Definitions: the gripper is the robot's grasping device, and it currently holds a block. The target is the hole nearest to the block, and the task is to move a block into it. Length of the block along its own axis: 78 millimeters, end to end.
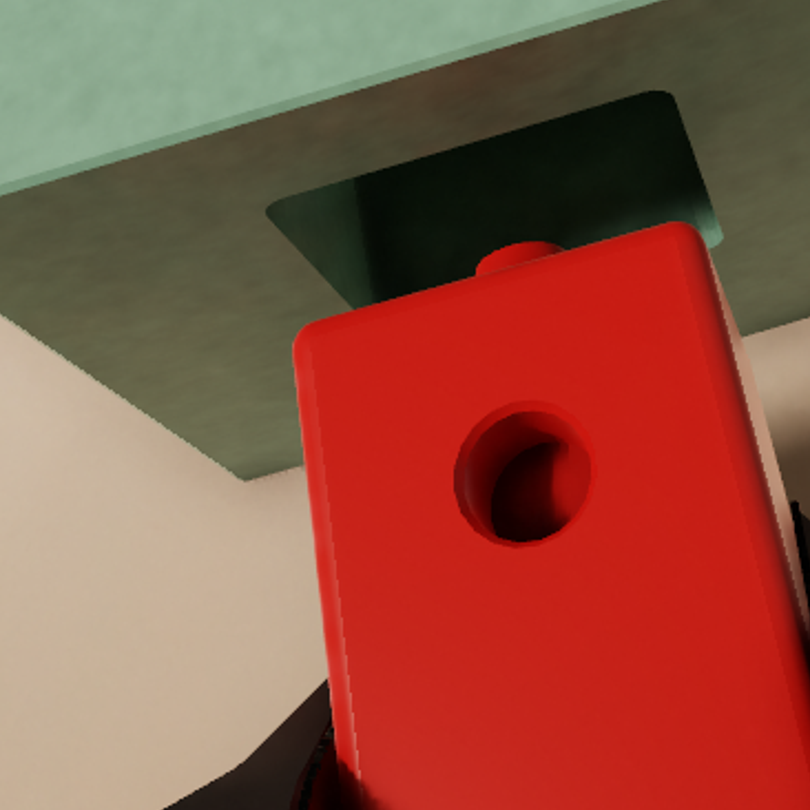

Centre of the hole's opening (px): x=512, y=226
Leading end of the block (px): x=519, y=254
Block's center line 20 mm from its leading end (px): x=560, y=464
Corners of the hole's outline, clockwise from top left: x=256, y=205, x=669, y=84, x=726, y=244, x=384, y=343
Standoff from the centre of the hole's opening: 4 mm
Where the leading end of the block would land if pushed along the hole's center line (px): x=511, y=215

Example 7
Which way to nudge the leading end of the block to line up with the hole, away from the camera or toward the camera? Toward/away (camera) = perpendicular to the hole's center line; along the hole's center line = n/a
Away

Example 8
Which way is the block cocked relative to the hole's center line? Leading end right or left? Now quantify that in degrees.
Right, 0.8 degrees

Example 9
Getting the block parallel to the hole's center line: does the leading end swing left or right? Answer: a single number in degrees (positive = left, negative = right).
0.8
